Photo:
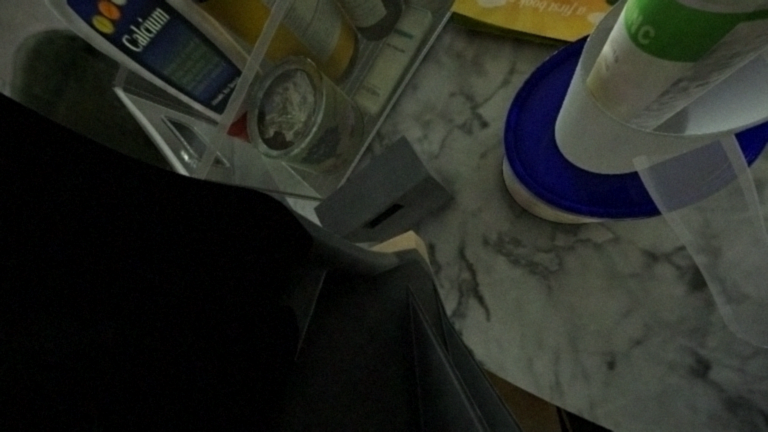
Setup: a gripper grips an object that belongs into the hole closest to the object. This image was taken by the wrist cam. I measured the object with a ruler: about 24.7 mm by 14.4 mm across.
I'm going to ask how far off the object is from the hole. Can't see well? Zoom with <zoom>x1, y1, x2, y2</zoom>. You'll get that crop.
<zoom>330, 160, 460, 290</zoom>
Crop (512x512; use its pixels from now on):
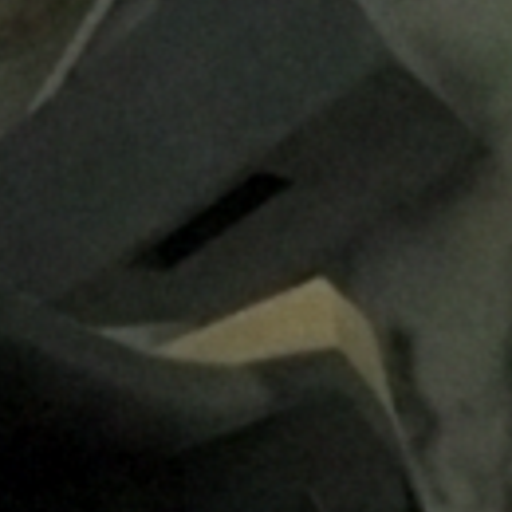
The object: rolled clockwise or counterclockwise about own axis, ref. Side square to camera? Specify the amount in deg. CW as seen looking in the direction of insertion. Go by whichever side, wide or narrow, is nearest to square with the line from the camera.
counterclockwise, 24 deg
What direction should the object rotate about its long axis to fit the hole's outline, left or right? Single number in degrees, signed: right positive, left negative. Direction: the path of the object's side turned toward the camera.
-3
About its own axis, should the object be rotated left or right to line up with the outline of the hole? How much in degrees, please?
left, 3 deg
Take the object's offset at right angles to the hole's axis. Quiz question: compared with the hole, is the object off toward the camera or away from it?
Toward it
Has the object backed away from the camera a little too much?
No
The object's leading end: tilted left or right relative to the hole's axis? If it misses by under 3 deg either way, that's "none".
right
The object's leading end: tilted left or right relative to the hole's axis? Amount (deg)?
right, 16 deg
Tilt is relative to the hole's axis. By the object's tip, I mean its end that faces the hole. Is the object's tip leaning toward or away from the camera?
It's leaning away from the camera.
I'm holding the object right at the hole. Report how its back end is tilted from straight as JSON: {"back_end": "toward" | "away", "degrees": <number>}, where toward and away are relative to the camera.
{"back_end": "toward", "degrees": 23}
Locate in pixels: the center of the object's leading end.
(260, 336)
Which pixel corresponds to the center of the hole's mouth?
(210, 224)
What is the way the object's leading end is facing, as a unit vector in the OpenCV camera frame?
[-0.13, -0.79, 0.60]
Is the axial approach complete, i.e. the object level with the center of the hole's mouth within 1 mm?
no
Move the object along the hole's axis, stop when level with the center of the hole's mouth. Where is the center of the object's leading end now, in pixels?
(184, 201)
